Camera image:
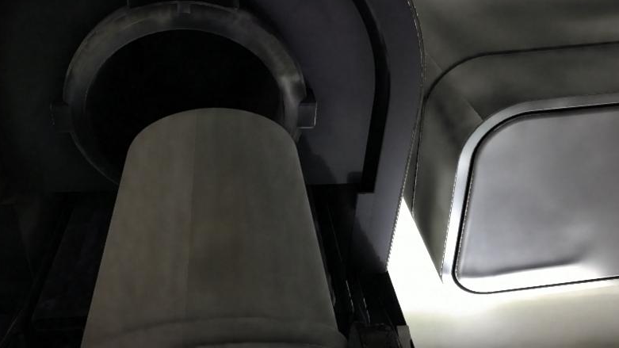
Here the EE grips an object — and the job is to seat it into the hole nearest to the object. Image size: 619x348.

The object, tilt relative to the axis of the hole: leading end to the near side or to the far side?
near side
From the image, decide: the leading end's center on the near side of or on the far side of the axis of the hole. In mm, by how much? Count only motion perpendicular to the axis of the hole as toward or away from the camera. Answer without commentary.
far side, 3.3 mm
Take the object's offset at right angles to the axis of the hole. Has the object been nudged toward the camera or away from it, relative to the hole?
Away from it
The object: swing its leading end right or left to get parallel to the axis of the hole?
right
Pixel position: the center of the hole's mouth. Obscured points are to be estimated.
(187, 119)
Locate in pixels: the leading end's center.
(214, 158)
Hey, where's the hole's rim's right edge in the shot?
(283, 125)
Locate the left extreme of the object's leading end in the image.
(127, 157)
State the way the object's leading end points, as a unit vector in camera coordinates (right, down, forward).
[-0.10, -0.72, 0.69]
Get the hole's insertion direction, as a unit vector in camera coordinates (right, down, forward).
[-0.10, -0.46, 0.88]
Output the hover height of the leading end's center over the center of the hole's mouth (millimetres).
9.7 mm
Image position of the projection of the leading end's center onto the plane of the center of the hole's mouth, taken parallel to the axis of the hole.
(215, 132)
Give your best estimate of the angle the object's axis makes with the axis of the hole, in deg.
18.7°
